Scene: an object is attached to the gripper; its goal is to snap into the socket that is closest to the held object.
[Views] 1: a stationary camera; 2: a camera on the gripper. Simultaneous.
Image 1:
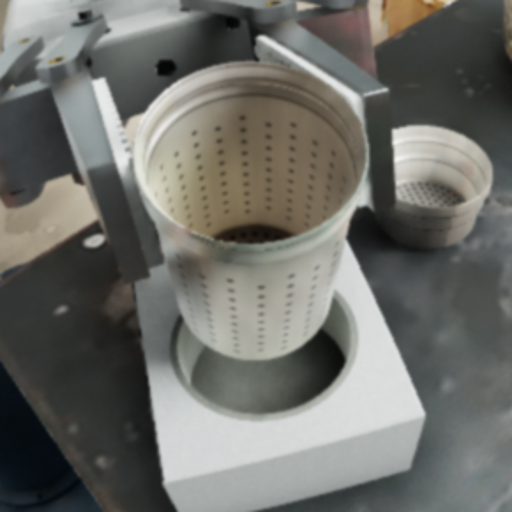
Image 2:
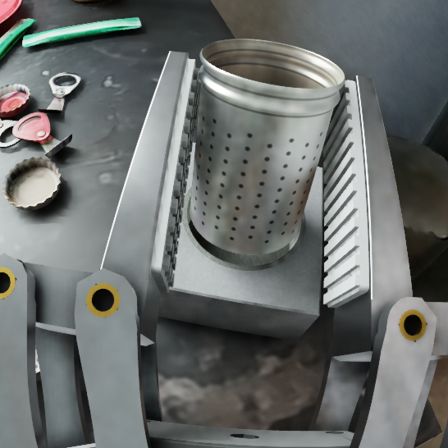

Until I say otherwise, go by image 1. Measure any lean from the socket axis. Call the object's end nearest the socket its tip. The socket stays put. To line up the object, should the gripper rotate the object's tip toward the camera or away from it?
Rotate the tip 15° toward the camera.
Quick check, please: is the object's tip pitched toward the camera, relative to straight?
No
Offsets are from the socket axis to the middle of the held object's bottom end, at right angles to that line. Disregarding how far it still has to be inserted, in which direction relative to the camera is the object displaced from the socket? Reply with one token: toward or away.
away
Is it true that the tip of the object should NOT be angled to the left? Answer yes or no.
yes
